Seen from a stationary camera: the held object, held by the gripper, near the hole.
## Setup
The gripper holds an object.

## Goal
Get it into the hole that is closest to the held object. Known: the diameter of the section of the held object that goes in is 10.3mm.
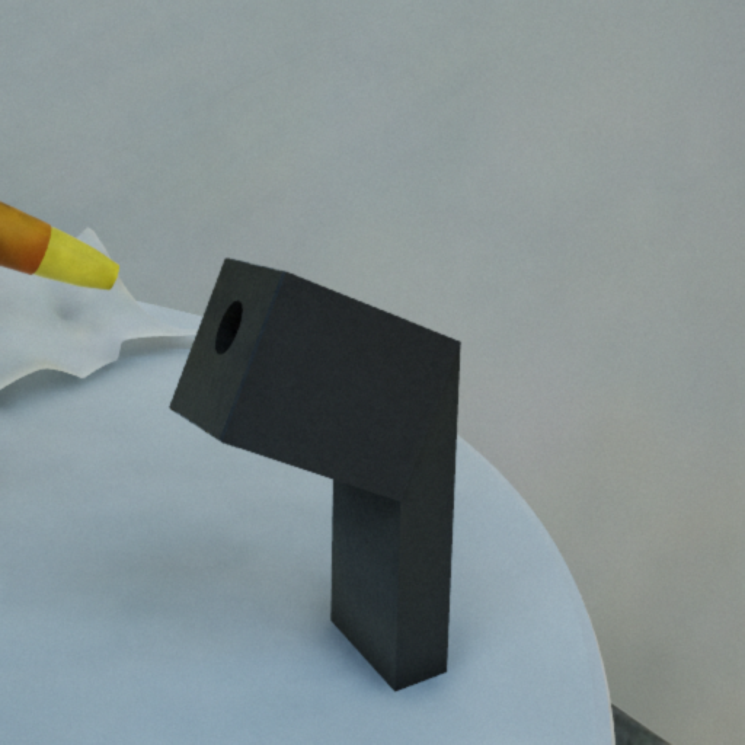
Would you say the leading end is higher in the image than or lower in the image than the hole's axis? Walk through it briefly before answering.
Leading end at (115, 278), hole at (228, 327)
Gap along the axis ≈ 23.1 mm
Pushed straight in, it lands at (226, 319)
Its miss has a component of 6.3 px toward the top of the picture
Scale that way ≈ 5.17 px/mm
Offset = 6.3 / 5.17 = 1.2 mm
Final answer: higher

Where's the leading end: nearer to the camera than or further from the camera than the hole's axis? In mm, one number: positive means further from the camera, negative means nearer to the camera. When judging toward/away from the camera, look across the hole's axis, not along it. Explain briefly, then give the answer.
Leading end at (115, 278), hole at (228, 327)
Gap along the axis ≈ 23.1 mm
Pushed straight in, it lands at (226, 319)
Its miss has a component of 5.2 px further from the camera
Scale that way ≈ 1.71 px/mm
Offset = 5.2 / 1.71 = 3.0 mm
Final answer: 3.0

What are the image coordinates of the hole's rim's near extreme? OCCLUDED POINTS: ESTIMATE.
(237, 331)

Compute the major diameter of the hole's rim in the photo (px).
58 px

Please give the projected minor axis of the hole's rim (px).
19 px

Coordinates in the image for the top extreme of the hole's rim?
(238, 300)

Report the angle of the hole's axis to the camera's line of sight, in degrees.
71°

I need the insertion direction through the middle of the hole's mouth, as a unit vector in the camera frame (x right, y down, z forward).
[0.84, 0.32, 0.43]
